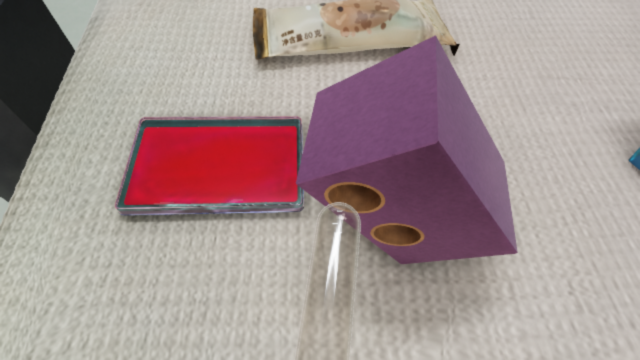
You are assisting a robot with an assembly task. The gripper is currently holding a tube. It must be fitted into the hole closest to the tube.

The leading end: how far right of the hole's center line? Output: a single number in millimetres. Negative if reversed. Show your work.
Leading end at [341, 205], hole at [354, 198]
Gap along the axis ≈ 5.4 mm
Pushed straight in, it lands at [342, 195]
Its miss has a component of 12.3 px left
Scale that way ≈ 2.13 px/mm
Offset = 12.3 / 2.13 = 5.8 mm
Answer: -5.8
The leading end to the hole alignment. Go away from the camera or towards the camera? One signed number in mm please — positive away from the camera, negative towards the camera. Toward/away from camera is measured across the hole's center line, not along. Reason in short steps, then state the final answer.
Leading end at [341, 205], hole at [354, 198]
Gap along the axis ≈ 5.4 mm
Pushed straight in, it lands at [342, 195]
Its miss has a component of 1.8 px towards the camera
Scale that way ≈ 1.06 px/mm
Offset = 1.8 / 1.06 = 1.7 mm
Answer: 1.7
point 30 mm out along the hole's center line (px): [346, 259]
